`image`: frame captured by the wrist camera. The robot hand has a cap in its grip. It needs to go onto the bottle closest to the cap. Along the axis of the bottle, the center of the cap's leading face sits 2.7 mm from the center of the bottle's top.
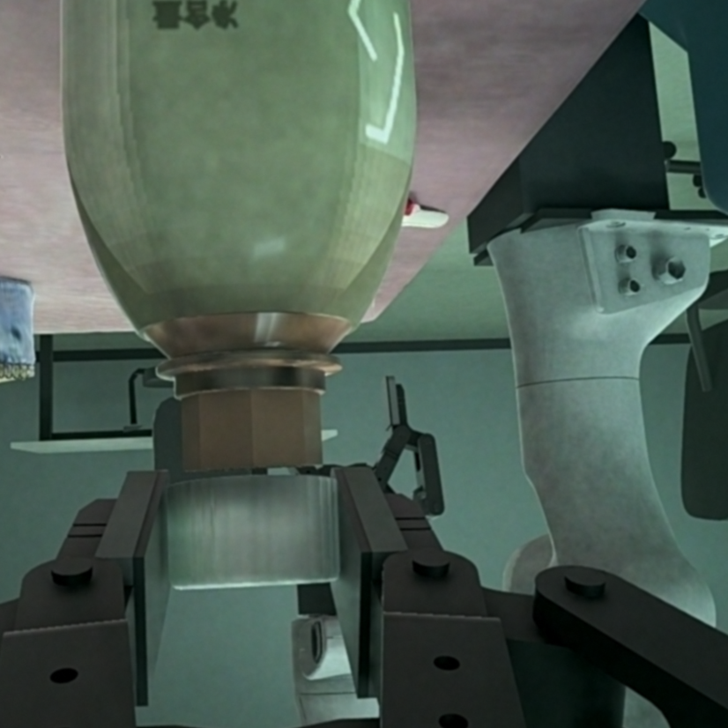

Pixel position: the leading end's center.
(253, 484)
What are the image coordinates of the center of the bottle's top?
(253, 468)
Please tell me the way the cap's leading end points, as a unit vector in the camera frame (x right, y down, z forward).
[-0.05, -0.96, 0.26]
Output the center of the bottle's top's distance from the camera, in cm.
15.3 cm
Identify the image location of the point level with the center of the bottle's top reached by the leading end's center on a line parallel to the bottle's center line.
(252, 468)
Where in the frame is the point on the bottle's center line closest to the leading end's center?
(254, 484)
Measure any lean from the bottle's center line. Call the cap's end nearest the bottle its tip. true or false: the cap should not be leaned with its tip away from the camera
true
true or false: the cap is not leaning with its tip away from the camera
false
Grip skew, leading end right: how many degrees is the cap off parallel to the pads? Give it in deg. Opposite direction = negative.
-1
